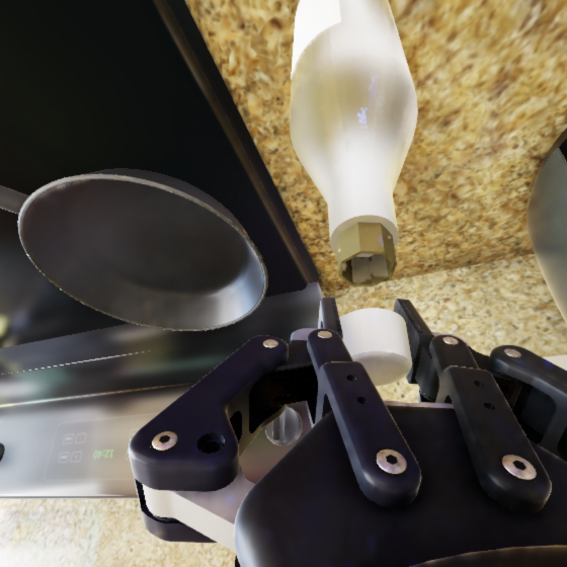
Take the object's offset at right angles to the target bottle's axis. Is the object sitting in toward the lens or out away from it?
out

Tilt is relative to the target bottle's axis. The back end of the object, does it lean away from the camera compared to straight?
No

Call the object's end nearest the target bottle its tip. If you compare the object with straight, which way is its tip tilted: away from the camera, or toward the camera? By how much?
Away from the camera, 4 degrees

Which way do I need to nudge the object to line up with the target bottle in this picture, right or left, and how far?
Right, 1.7 mm

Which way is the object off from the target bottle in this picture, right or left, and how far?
Left, 1.7 mm
